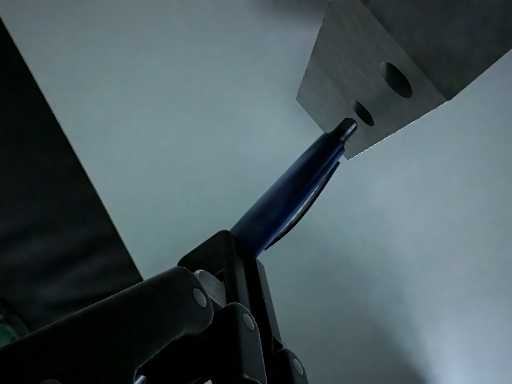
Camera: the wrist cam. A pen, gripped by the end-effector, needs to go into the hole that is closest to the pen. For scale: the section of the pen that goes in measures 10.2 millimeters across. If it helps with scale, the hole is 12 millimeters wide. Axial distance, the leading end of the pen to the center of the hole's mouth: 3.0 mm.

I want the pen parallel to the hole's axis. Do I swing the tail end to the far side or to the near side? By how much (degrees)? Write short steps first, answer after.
If it were straight, the pen would be seen about 74° from end-on
It's seen about 66° from end-on
Its tail end leans 74 - 66 = 8° to the near side, so its leading end points to the far side
Final answer: far side, 8°

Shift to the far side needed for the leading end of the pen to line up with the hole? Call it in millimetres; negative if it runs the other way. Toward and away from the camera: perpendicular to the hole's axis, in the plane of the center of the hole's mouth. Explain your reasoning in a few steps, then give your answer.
Leading end at (353, 120), hole at (362, 112)
Gap along the axis ≈ 3.0 mm
Pushed straight in, it lands at (360, 115)
Its miss has a component of 3.3 px to the far side
Scale that way ≈ 0.87 px/mm
Offset = 3.3 / 0.87 = 3.8 mm
Final answer: -3.8

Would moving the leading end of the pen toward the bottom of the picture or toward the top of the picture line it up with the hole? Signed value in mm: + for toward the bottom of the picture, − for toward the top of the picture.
-0.2

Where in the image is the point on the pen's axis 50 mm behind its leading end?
(260, 225)

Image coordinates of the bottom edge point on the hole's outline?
(373, 126)

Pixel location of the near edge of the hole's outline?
(366, 109)
